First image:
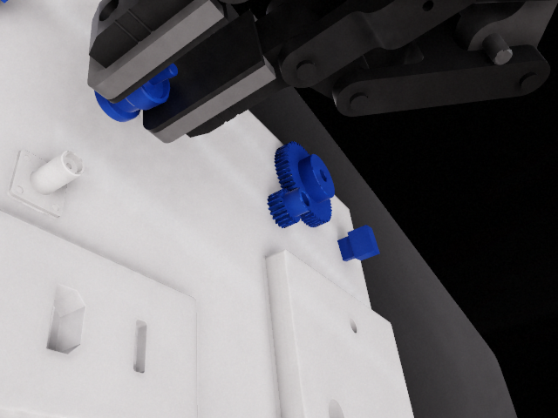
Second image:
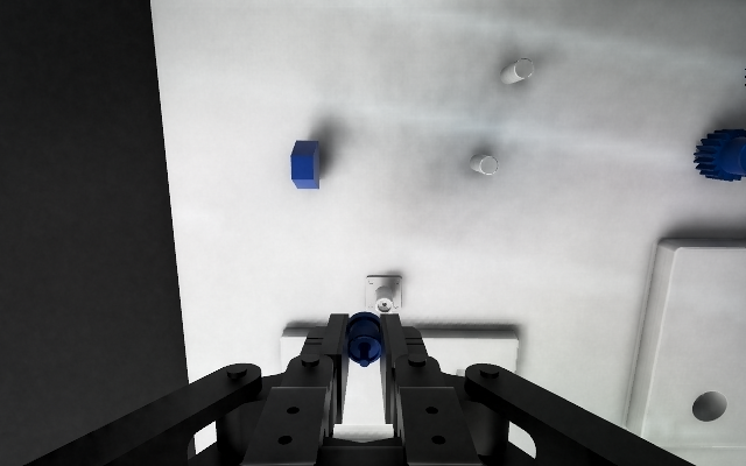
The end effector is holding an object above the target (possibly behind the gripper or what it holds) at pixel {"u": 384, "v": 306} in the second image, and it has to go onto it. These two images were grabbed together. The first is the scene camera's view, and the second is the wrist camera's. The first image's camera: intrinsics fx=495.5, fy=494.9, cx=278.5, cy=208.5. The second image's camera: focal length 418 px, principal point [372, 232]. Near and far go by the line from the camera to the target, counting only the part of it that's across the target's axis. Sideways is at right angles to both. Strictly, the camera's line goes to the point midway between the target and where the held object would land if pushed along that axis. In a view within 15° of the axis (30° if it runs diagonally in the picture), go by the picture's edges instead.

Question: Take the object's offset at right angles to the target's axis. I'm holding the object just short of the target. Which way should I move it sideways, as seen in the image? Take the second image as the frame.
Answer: Right.

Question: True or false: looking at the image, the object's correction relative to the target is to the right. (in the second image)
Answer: True

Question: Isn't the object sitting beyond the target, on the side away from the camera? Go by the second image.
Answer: No

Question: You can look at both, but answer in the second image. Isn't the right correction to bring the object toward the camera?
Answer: No

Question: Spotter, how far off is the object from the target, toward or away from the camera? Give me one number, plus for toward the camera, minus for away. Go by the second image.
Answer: +3.3 mm

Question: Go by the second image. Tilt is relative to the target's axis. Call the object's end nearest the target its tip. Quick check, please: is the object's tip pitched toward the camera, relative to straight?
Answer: Yes
